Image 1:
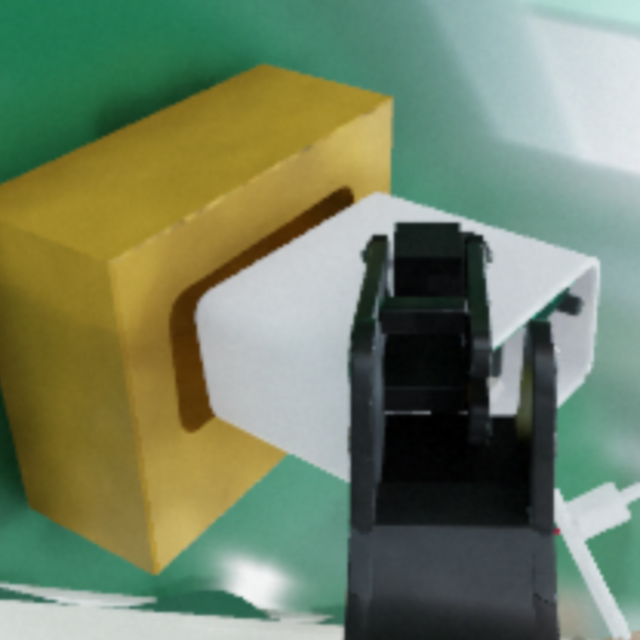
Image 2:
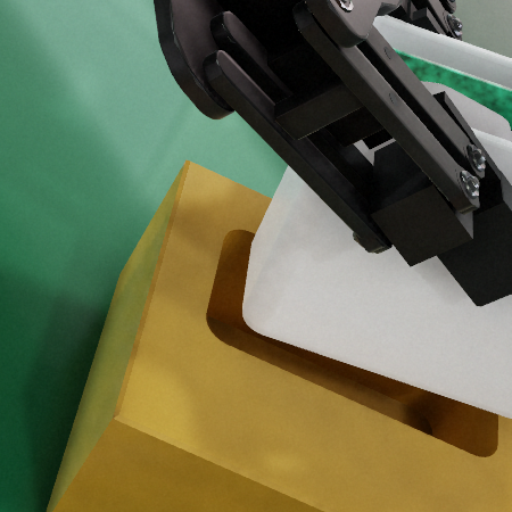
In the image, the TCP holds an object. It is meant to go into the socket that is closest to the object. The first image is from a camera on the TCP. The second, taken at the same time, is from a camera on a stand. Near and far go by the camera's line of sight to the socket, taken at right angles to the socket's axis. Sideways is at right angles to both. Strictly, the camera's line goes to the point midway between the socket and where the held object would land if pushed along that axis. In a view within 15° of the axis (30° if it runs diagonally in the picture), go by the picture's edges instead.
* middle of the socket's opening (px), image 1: [273, 303]
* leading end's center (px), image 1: [300, 298]
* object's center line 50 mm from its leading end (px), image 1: [495, 375]
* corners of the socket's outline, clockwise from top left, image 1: [166, 302], [353, 178], [353, 304], [182, 442]
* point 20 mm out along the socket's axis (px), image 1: [350, 332]
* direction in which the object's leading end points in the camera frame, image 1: [-0.79, -0.31, 0.52]
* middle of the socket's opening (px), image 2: [358, 339]
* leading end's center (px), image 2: [386, 328]
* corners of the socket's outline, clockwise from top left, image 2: [228, 221], [499, 345], [497, 465], [201, 333]
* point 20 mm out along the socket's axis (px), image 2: [410, 274]
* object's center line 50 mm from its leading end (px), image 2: [503, 128]
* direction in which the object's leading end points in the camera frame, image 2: [-0.27, 0.71, 0.65]
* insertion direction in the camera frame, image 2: [-0.35, 0.63, 0.69]
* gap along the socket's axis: 4.6 mm
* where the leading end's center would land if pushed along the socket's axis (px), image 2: [374, 343]
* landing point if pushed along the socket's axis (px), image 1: [282, 292]
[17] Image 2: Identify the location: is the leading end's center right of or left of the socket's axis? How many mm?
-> right, 2.9 mm
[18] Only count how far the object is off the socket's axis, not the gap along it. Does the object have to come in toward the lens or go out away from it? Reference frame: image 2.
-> in
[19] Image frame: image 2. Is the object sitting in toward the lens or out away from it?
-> out
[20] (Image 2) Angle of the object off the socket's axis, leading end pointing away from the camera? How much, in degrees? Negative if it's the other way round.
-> -1
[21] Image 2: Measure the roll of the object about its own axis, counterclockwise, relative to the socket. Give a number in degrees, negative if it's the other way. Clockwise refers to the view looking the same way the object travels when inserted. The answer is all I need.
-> 1
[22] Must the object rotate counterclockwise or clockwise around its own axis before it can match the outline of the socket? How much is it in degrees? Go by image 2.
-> clockwise, 1 degree
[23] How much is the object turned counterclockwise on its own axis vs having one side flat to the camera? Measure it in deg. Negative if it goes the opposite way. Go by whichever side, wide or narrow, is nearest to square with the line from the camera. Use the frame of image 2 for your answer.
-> 18
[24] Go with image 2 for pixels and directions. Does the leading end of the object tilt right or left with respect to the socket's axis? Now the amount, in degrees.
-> right, 7 degrees
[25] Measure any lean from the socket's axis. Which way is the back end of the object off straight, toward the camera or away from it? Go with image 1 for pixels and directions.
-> Toward the camera, by 7°.
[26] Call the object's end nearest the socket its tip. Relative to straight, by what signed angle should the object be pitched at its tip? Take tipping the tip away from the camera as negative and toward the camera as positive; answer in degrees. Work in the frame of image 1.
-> +7°
